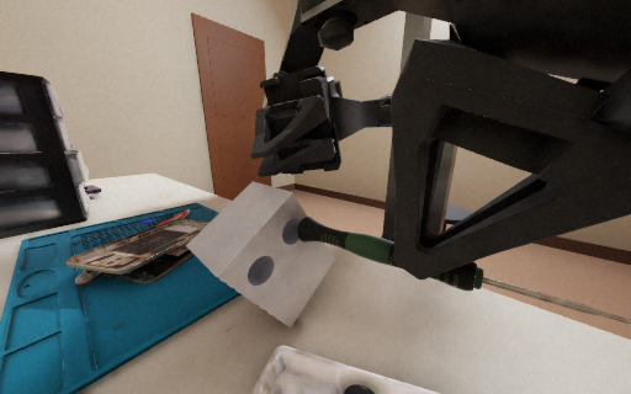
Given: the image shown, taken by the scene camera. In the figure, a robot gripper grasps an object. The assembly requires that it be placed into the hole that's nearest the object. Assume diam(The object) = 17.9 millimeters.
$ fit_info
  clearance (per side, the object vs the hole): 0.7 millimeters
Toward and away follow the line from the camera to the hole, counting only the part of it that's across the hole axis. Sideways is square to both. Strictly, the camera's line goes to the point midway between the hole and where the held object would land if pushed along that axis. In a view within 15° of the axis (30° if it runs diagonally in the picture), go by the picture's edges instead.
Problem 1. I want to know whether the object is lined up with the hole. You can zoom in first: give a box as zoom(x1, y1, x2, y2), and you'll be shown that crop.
zoom(250, 160, 400, 310)
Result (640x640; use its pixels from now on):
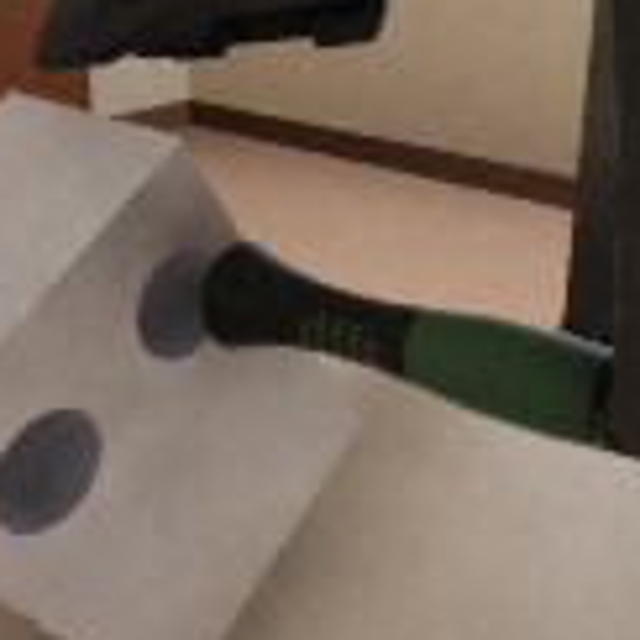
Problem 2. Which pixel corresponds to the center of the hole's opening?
(183, 303)
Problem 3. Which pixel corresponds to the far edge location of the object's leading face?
(258, 304)
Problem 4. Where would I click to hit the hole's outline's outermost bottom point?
(159, 359)
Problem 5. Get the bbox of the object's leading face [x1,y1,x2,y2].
[193, 240, 263, 342]
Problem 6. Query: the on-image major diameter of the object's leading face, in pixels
105 px
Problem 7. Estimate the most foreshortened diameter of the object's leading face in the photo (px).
66 px
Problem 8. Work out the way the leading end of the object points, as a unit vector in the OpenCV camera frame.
[-0.77, -0.12, 0.62]
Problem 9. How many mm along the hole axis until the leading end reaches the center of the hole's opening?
3 mm
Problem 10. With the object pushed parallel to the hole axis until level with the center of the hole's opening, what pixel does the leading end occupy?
(215, 285)
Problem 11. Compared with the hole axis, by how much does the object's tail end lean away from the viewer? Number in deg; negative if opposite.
2
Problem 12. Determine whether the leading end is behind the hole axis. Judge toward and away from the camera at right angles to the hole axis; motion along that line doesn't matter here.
yes
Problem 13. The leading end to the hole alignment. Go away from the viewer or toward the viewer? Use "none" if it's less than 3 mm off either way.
toward
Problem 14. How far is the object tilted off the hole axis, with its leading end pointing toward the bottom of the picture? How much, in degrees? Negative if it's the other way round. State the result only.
5
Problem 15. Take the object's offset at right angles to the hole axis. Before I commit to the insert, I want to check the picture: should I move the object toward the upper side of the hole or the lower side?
Move it toward the lower side in the picture.
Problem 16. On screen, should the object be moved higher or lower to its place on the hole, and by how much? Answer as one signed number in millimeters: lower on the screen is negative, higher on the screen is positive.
-5 mm
